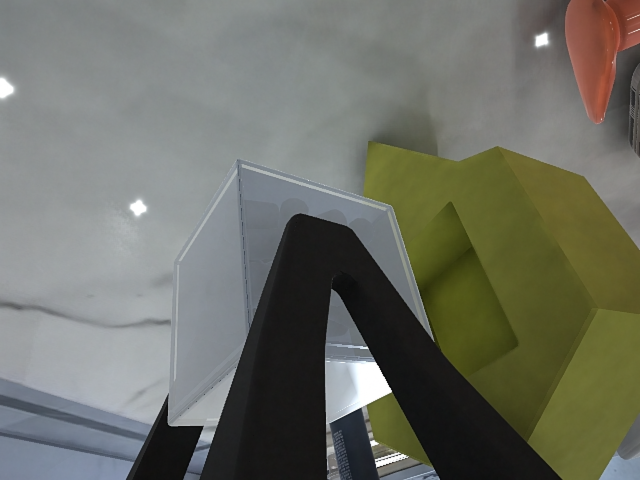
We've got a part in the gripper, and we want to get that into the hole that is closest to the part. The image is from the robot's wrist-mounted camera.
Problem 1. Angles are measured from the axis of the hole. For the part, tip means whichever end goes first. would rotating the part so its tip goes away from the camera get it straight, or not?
no
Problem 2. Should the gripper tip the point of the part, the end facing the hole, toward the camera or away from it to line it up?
Toward the camera
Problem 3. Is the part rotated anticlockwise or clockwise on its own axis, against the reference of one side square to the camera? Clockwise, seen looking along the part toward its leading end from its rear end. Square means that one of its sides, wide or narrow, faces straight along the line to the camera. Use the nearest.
Anticlockwise
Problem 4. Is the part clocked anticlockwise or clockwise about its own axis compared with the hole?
Clockwise
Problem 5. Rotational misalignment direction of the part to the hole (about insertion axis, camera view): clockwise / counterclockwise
clockwise
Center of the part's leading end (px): (361, 316)
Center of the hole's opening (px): (428, 308)
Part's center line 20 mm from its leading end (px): (295, 307)
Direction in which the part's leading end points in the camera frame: [0.84, 0.19, 0.51]
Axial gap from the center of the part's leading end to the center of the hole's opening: 22 mm
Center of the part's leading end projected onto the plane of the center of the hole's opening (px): (426, 322)
